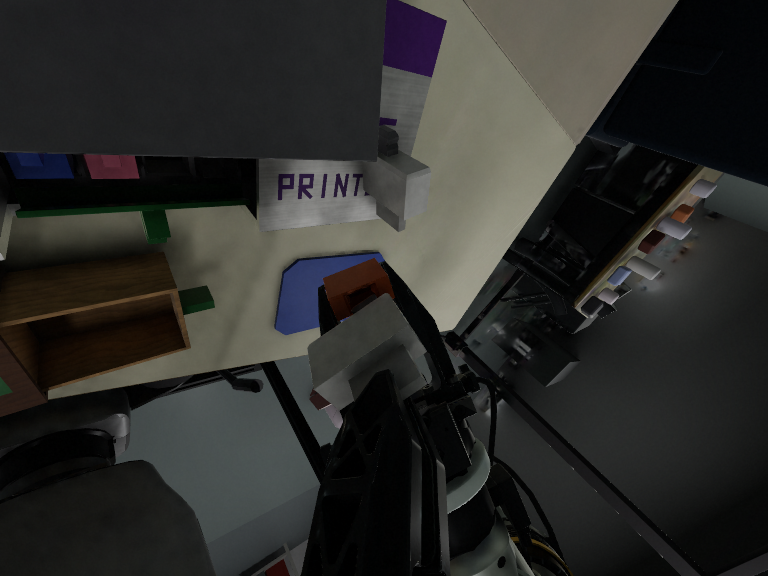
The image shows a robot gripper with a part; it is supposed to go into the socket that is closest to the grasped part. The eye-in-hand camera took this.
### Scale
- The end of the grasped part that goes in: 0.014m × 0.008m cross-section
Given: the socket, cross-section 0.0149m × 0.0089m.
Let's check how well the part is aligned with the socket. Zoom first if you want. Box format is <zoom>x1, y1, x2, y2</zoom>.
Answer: <zoom>320, 270, 430, 380</zoom>
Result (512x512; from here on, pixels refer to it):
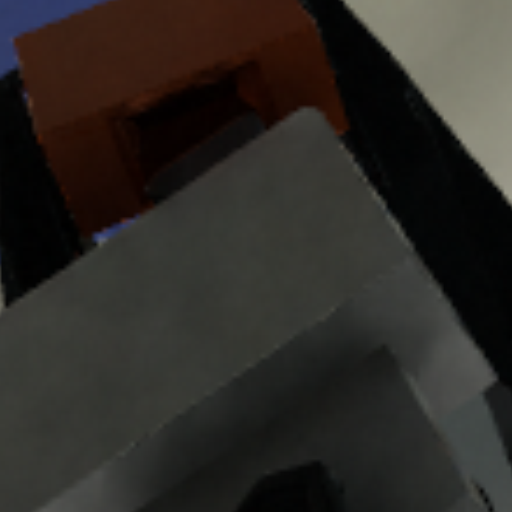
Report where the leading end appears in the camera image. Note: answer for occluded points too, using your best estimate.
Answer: (210,158)
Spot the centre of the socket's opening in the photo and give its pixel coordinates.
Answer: (199,132)
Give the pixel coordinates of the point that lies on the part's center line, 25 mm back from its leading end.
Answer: (277,295)
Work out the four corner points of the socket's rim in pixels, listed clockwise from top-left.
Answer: (113,121), (253,65), (282,143), (146,199)
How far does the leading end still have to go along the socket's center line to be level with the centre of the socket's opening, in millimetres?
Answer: 2 mm
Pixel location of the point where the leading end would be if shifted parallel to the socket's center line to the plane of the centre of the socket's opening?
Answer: (206,150)
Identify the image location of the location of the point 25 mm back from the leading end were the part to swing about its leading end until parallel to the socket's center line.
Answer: (262,275)
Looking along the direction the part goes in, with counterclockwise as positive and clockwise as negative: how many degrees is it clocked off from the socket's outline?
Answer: 14°
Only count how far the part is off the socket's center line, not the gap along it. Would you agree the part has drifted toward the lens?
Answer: No
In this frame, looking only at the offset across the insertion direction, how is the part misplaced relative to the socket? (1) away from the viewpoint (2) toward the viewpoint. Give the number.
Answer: 1
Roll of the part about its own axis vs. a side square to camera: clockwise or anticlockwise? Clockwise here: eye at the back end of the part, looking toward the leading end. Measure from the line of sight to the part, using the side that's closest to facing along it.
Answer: Anticlockwise
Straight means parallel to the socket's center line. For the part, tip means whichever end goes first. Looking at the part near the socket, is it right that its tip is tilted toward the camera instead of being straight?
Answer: Yes
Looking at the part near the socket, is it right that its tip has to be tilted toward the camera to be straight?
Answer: No
